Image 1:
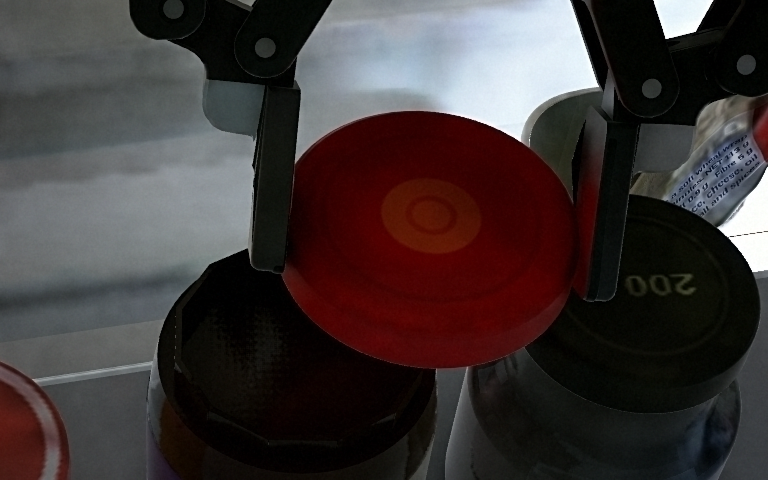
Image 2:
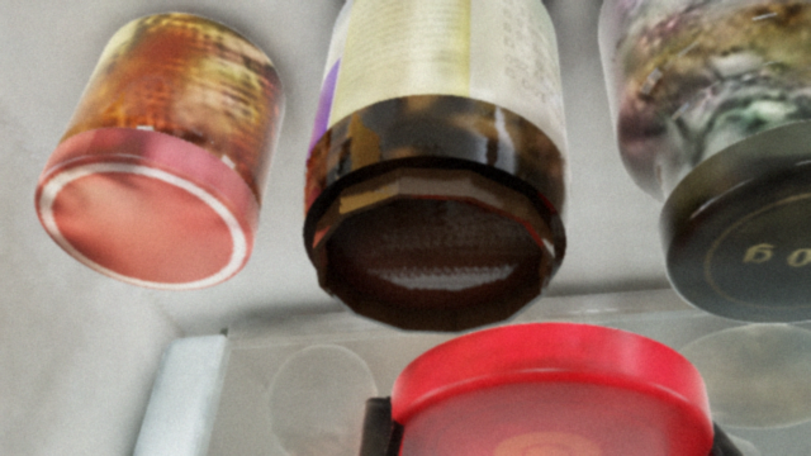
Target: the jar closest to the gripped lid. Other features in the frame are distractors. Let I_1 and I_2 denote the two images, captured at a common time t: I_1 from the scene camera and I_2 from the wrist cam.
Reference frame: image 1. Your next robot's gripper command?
Shift the gripped lid 24.3 mm to the left and 3.7 mm nearer to the camera. Then guide it straight on.
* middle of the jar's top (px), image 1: (299,336)
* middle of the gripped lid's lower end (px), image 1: (425,249)
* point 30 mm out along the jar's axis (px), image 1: (309,251)
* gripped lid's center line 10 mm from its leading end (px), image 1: (430,218)
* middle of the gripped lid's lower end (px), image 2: (543,404)
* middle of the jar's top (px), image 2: (431,273)
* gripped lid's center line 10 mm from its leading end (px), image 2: (546,449)
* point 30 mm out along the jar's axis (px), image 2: (427,387)
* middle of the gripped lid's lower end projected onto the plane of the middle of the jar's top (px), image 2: (535,278)
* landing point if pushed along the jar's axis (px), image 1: (407,340)

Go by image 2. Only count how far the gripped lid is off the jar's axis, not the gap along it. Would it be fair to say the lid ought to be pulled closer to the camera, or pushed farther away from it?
pulled

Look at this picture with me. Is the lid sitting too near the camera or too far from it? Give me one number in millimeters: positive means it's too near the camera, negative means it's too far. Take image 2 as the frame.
-2.3 mm
